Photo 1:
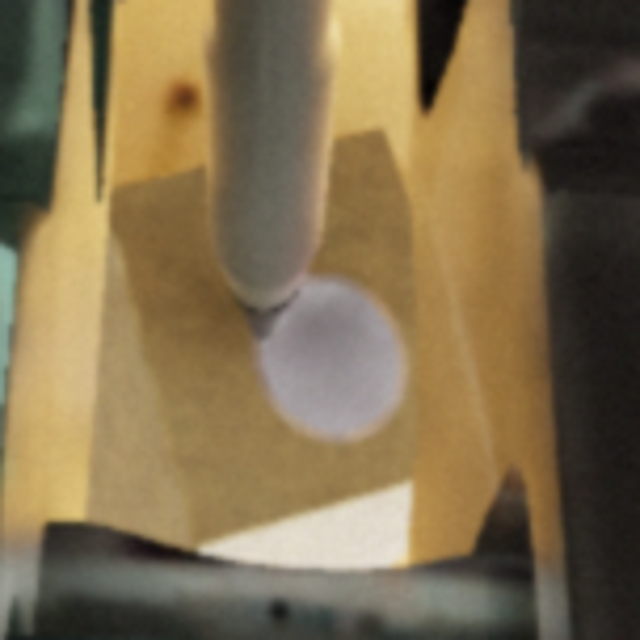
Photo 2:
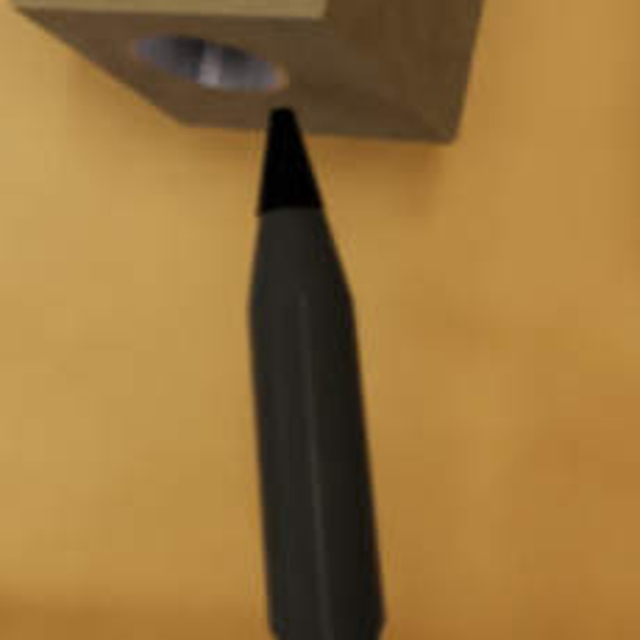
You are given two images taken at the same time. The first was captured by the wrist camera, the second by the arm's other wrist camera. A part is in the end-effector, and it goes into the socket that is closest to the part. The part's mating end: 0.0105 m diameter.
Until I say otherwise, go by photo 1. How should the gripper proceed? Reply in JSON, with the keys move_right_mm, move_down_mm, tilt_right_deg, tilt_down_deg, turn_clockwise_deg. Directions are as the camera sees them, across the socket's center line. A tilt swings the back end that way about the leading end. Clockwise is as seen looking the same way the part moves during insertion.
{"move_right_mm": 7.7, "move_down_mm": 0.4, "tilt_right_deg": 16, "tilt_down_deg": 5, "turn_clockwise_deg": 0}
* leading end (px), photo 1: (262, 329)
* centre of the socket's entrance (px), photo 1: (330, 355)
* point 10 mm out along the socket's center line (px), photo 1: (363, 314)
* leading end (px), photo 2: (281, 110)
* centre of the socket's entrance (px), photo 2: (207, 63)
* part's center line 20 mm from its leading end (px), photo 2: (300, 324)
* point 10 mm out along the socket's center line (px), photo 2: (185, 166)
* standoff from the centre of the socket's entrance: 3.1 mm
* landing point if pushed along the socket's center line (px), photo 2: (287, 78)
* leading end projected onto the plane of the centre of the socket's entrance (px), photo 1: (253, 342)
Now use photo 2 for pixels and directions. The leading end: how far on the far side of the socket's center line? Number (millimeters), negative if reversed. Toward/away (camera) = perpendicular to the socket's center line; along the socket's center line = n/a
-1.0
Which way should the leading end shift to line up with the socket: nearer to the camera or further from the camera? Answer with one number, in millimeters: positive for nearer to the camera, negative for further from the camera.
-1.0
